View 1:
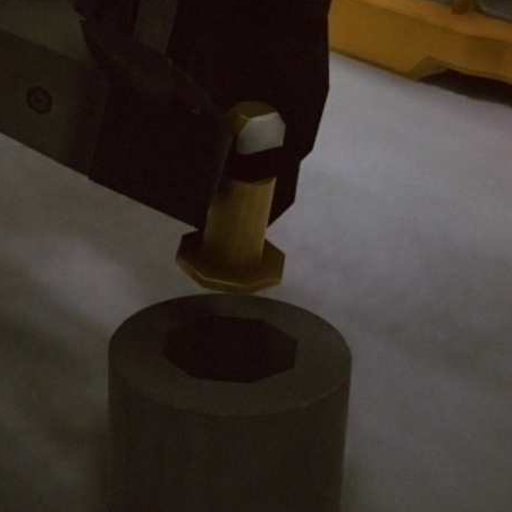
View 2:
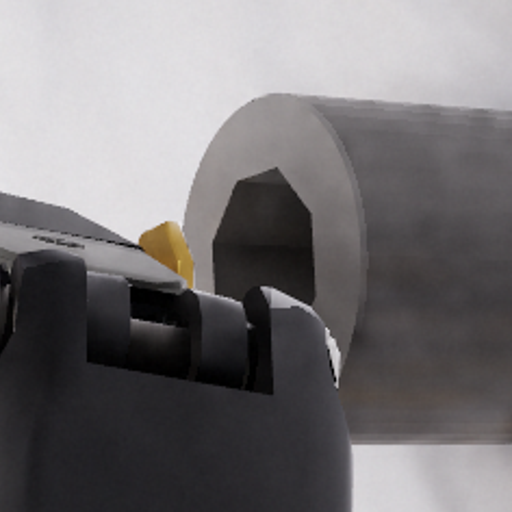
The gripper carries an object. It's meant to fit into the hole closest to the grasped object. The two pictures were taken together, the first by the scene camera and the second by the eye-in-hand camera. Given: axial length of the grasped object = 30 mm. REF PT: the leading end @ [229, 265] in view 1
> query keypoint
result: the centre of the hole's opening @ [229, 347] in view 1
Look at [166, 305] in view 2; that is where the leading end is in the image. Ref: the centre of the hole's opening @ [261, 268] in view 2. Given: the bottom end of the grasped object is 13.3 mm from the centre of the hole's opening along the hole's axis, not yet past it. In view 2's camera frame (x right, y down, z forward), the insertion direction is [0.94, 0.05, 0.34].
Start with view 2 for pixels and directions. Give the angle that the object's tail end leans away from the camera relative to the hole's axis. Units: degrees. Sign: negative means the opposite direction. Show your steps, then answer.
Leading end at [166, 305]
10 mm back along its center line: [82, 295]
If it were straight, that would be at [86, 303]
The difference has a component of 5.1 px away from the camera
At about 3.81 px/mm, that's 5.1 / 3.81 = 1.3 mm
Its tail end leans asin(1.3 / 10) = 7° that way, so its leading end points towards the camera
=> 7
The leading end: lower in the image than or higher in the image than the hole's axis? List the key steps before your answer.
Leading end at [166, 305], hole at [261, 268]
Gap along the axis ≈ 13.3 mm
Pushed straight in, it lands at [267, 308]
Its miss has a component of 39.8 px down in the image
Scale that way ≈ 8.54 px/mm
Offset = 39.8 / 8.54 = 4.7 mm
=> Lower
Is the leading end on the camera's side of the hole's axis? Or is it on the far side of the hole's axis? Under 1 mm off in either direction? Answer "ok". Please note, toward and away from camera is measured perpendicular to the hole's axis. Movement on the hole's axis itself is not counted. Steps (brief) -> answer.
View 2: leading end at [166, 305], hole at [261, 268]
View 1: leading end at [229, 265], hole at [229, 347]
Let g be the gap along the axis, d the offset away from view 2's camera, and s the offset downward in view 2
s ≈ 4.7 mm
In view 2 it looks 10.5 mm out along the axis: 0.86 g + 0.51 d - 0.01 s = 10.5
In view 1 it looks -0.6 mm across the axis (right is positive): 0.97 d + 0.22 s = -0.6
Solving: g = 13.3 mm, d = -1.7 mm
=> Camera's side
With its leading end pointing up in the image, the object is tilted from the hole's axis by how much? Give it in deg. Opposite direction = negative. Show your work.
Leading end at [166, 305]
10 mm back along its center line: [82, 295]
If it were straight, that would be at [86, 303]
The difference has a component of 7.5 px up in the image
At about 8.91 px/mm, that's 7.5 / 8.91 = 0.8 mm
Its tail end leans asin(0.8 / 10) = 5° that way, so its leading end points down in the image
=> -5
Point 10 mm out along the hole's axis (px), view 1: [231, 295]
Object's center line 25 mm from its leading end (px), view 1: [252, 135]
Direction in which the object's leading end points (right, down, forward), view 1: [-0.11, 0.85, 0.52]
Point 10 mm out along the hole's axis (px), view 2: [185, 265]
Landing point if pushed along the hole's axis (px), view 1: [226, 333]
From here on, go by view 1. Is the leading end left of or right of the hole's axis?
Left
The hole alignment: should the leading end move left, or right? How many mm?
Right, 0.6 mm
